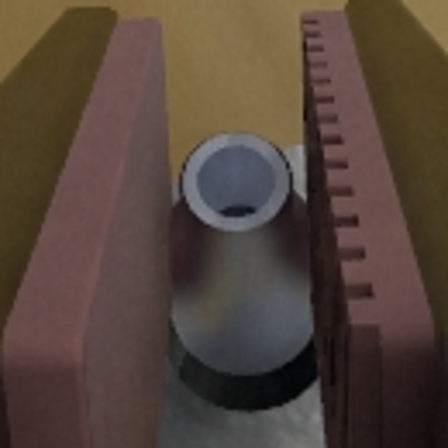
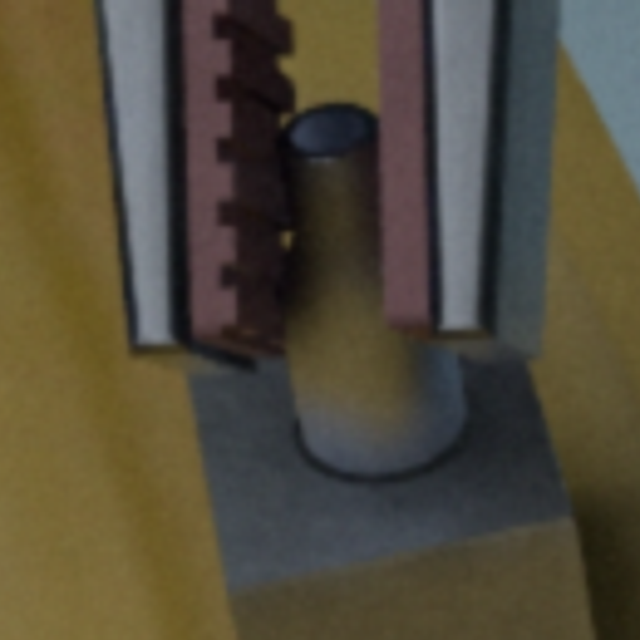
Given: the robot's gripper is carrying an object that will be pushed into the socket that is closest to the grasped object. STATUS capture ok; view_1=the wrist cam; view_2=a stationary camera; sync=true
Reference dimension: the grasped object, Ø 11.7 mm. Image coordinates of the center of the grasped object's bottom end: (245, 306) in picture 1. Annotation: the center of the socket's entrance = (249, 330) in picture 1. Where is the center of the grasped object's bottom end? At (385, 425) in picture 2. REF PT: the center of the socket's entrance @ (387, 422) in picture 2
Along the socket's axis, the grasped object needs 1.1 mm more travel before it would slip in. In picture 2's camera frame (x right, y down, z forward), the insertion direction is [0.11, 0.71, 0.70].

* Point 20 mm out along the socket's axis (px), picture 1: (242, 231)
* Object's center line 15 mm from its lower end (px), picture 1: (240, 237)
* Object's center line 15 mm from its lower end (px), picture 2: (352, 253)
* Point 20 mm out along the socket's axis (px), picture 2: (342, 196)
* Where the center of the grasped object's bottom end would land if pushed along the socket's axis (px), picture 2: (387, 437)
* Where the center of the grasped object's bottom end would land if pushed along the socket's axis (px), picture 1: (245, 310)

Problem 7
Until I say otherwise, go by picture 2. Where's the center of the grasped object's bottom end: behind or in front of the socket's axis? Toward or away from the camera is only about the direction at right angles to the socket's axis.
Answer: In front

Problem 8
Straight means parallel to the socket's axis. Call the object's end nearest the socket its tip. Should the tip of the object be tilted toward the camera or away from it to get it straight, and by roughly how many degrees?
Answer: Away from the camera, 2°

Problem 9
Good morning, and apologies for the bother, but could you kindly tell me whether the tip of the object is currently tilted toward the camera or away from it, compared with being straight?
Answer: Toward
